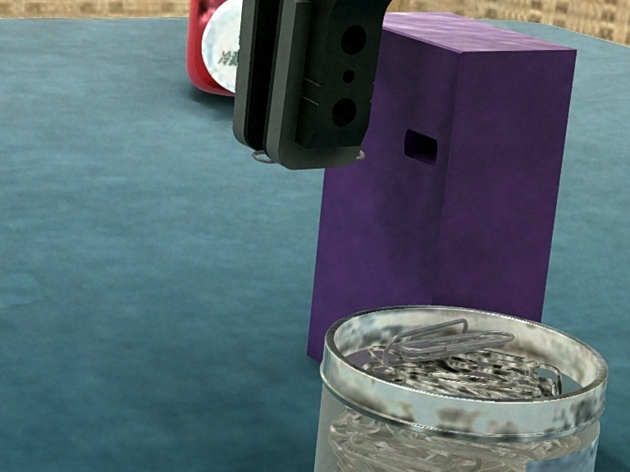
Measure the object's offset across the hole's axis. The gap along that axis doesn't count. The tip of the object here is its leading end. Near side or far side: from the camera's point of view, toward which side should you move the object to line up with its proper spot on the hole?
Near side

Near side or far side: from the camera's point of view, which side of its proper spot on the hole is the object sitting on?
Far side

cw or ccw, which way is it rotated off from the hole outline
cw
